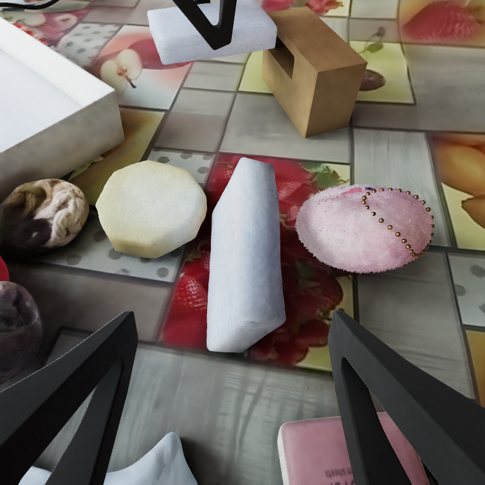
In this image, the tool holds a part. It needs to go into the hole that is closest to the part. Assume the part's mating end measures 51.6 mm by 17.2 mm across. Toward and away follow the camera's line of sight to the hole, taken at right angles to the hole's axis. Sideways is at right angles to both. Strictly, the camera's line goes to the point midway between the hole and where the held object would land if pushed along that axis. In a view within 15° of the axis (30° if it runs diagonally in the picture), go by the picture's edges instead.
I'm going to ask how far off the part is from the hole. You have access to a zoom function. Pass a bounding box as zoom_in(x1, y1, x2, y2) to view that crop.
zoom_in(130, 0, 330, 200)
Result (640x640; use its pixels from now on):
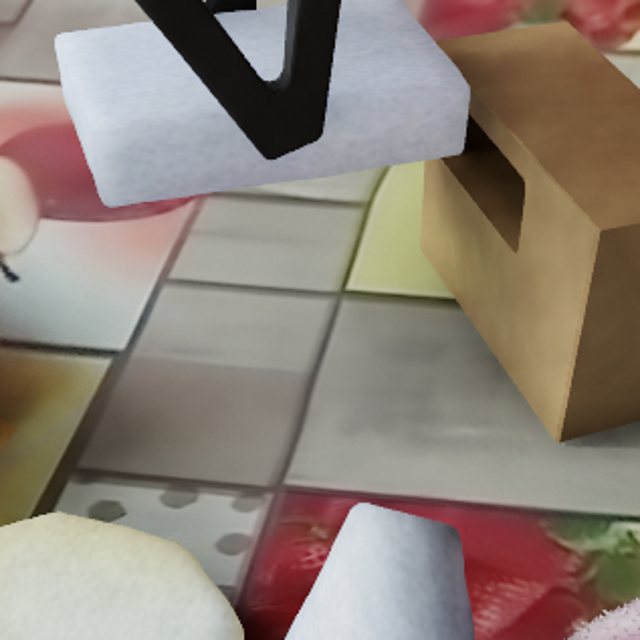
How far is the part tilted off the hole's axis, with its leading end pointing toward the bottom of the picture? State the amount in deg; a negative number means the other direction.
1
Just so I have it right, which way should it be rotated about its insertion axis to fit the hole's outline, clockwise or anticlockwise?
Anticlockwise
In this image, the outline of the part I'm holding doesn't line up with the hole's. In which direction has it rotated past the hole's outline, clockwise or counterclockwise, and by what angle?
Clockwise, 2°.
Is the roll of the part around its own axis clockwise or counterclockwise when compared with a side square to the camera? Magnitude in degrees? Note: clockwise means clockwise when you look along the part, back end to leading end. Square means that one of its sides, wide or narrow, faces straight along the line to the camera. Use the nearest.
Clockwise, 25°
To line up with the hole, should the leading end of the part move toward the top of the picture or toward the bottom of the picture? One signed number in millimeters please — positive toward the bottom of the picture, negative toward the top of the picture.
22.3
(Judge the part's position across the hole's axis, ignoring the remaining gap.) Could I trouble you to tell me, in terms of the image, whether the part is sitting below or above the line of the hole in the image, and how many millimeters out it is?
Above, 22.3 mm
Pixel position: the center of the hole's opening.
x=479, y=167
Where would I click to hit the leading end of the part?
x=432, y=71
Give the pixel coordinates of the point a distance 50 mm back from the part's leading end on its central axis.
x=239, y=96
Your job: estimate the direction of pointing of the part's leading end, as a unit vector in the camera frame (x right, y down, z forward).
[0.94, -0.26, 0.20]
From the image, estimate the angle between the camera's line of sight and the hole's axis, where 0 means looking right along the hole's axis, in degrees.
67°
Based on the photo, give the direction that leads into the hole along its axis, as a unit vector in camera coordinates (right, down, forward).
[0.94, -0.27, 0.19]
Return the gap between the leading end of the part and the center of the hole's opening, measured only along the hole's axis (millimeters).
6.3 mm
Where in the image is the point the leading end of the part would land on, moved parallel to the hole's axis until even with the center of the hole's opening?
x=455, y=67
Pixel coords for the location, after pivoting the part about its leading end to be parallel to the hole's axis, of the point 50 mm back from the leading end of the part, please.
x=240, y=101
